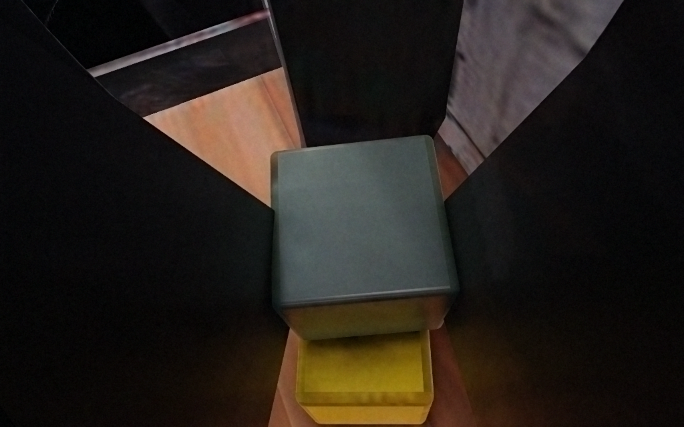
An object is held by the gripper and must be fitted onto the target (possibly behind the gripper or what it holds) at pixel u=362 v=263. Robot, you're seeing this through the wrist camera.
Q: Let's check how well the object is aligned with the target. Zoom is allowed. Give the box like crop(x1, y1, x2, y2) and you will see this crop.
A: crop(170, 17, 580, 427)
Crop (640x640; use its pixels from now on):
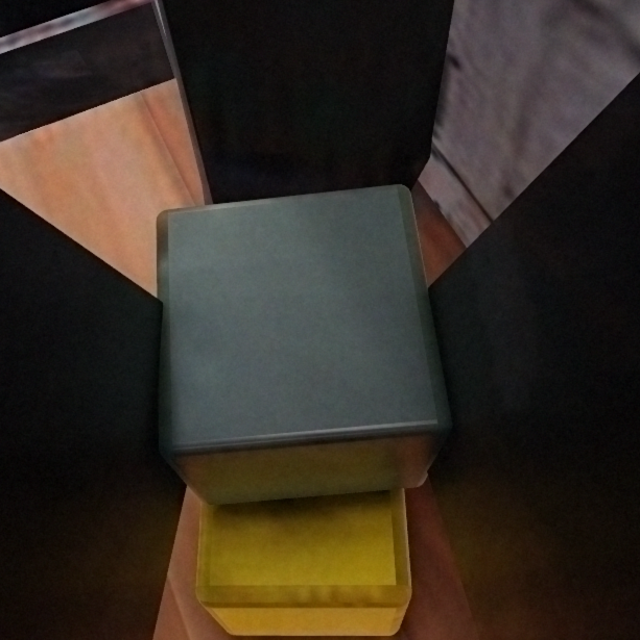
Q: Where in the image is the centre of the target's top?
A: (300, 384)
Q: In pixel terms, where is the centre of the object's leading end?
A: (302, 393)
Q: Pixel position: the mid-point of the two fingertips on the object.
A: (292, 351)
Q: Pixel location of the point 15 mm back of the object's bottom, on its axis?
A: (297, 355)
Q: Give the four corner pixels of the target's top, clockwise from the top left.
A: (216, 222), (383, 216), (412, 601), (193, 601)
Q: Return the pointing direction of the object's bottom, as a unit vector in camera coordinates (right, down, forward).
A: [0.09, 0.42, 0.91]
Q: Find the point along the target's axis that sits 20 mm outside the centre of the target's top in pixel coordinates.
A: (291, 317)
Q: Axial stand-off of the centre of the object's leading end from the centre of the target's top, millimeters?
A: 2 mm
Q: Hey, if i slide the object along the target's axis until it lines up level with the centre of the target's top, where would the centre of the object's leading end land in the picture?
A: (303, 398)
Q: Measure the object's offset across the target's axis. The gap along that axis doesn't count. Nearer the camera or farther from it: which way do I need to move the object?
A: Farther from it.
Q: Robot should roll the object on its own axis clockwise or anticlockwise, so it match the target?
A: clockwise
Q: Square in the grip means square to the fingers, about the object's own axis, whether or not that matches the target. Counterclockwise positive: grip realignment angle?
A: -2.4°
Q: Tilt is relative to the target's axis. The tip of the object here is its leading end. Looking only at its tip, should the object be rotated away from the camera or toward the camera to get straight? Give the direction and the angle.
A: Toward the camera, 5.8°
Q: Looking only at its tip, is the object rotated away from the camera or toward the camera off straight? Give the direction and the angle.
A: Away from the camera, 5.8°
